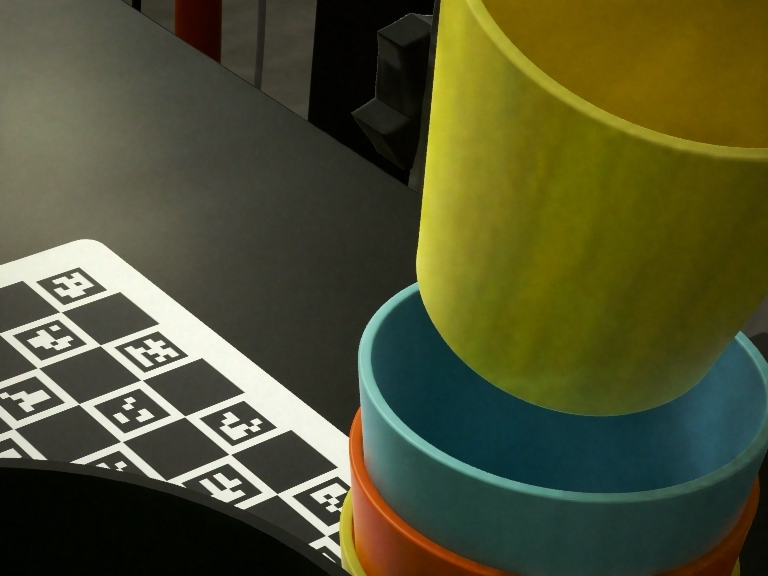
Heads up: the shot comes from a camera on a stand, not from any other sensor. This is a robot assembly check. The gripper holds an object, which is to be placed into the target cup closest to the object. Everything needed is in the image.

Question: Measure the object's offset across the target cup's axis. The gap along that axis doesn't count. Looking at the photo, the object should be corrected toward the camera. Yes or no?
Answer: Yes
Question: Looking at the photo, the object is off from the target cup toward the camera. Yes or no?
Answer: No
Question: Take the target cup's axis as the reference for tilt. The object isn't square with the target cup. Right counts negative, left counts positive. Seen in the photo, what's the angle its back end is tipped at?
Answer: -8°
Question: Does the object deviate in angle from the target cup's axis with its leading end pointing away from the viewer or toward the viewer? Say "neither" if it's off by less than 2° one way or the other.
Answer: away
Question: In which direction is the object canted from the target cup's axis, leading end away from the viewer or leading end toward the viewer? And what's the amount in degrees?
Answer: away, 18°
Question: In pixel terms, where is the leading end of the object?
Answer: (571, 290)
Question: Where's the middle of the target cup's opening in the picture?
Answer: (568, 370)
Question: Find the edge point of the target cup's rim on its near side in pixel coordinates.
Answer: (550, 488)
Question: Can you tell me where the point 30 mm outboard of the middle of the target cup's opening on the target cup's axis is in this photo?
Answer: (590, 230)
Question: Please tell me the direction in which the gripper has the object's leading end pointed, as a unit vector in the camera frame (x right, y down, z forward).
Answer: [-0.17, 0.61, 0.77]
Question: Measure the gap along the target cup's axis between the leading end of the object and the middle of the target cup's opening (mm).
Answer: 15.4 mm
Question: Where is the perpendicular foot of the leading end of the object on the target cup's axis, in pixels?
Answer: (579, 300)
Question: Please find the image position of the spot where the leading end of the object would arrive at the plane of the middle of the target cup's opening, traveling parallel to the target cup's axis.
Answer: (560, 360)
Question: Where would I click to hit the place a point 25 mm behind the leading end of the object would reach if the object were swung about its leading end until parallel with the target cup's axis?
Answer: (589, 170)
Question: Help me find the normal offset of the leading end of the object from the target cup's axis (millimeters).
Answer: 3.3 mm
